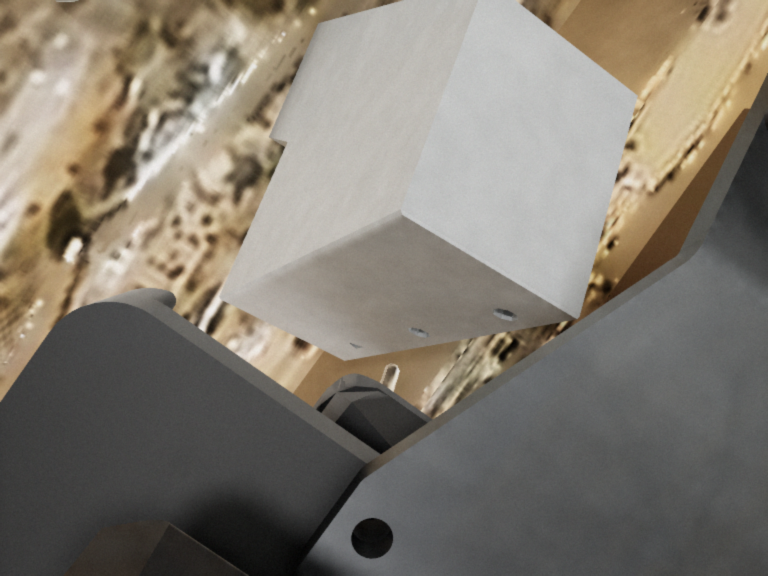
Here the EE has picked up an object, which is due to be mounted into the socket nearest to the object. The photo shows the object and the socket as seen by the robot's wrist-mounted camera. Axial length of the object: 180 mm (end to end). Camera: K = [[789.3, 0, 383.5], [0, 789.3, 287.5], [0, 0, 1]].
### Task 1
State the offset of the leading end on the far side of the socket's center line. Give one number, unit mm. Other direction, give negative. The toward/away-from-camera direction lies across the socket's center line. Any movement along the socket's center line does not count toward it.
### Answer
8.6
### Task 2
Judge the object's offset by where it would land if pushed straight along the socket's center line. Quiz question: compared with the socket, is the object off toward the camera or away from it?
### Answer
Away from it
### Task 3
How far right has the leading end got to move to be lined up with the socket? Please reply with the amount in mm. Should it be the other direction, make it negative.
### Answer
3.1
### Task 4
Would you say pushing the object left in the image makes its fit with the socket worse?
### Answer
Yes
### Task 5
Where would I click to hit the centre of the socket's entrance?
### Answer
[419, 332]
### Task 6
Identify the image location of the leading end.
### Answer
[393, 365]
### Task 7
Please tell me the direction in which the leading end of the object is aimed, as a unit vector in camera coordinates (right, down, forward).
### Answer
[0.29, -0.85, 0.44]
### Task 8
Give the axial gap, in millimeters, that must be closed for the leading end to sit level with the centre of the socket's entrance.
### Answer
7.0 mm
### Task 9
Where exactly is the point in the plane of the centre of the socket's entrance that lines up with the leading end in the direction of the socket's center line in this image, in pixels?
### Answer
[402, 338]
